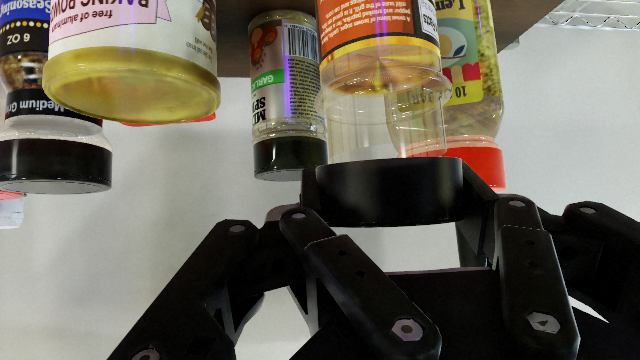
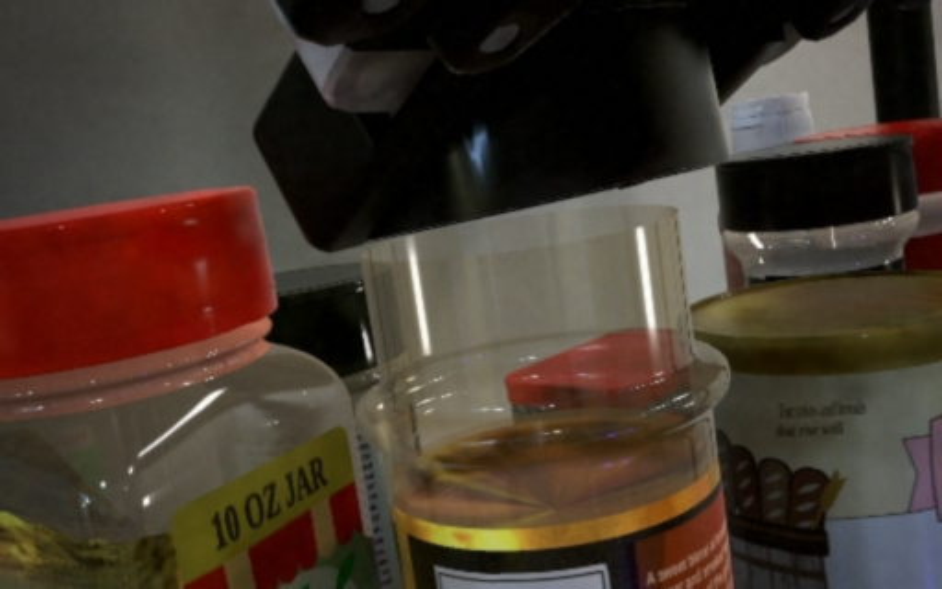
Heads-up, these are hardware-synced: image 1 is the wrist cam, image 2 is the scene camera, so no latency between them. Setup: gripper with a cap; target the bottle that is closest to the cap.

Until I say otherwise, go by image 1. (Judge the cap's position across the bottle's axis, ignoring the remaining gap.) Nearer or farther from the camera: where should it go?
farther
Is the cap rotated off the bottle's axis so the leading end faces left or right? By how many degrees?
Right, 2 degrees
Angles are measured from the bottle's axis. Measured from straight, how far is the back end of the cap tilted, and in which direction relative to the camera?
7°, away from the camera
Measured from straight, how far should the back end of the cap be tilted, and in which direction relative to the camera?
7°, toward the camera
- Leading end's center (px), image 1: (386, 164)
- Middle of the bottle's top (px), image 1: (382, 108)
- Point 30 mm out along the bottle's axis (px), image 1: (389, 180)
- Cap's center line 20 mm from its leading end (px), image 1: (389, 215)
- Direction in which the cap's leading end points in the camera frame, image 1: [-0.05, -1.00, 0.04]
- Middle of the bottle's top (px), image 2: (536, 367)
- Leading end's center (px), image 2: (535, 205)
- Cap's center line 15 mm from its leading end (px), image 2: (513, 101)
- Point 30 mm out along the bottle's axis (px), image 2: (508, 165)
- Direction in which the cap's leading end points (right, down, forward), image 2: [0.22, 0.97, 0.06]
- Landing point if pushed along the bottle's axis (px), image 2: (557, 367)
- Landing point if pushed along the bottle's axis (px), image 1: (381, 105)
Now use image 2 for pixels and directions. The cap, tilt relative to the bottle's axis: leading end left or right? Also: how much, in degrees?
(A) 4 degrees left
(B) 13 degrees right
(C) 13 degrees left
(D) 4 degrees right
D
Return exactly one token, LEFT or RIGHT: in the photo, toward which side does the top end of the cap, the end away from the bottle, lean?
LEFT
